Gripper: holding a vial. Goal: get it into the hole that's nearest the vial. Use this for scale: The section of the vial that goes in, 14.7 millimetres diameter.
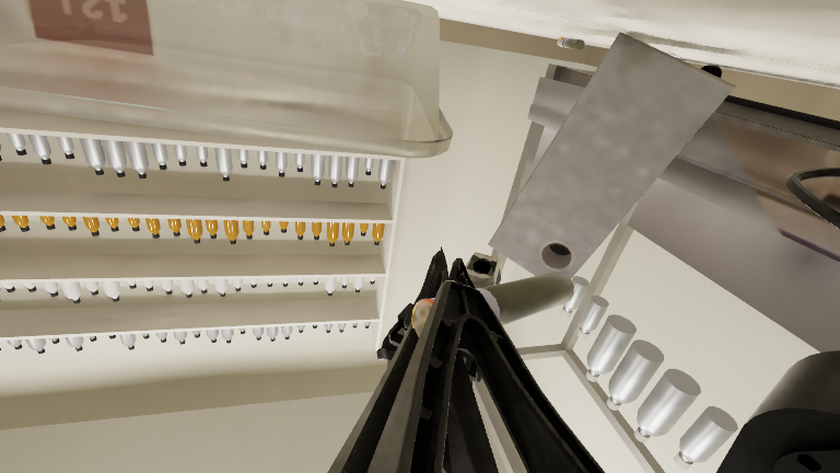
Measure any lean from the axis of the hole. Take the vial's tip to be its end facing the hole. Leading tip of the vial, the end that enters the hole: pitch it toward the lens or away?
Toward the lens
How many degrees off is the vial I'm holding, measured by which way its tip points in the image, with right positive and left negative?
22°
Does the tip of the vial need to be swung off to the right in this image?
No.
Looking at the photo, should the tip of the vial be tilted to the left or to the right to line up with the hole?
To the left.
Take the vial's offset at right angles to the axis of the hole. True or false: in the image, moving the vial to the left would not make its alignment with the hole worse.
True
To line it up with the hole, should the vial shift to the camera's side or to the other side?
the other side
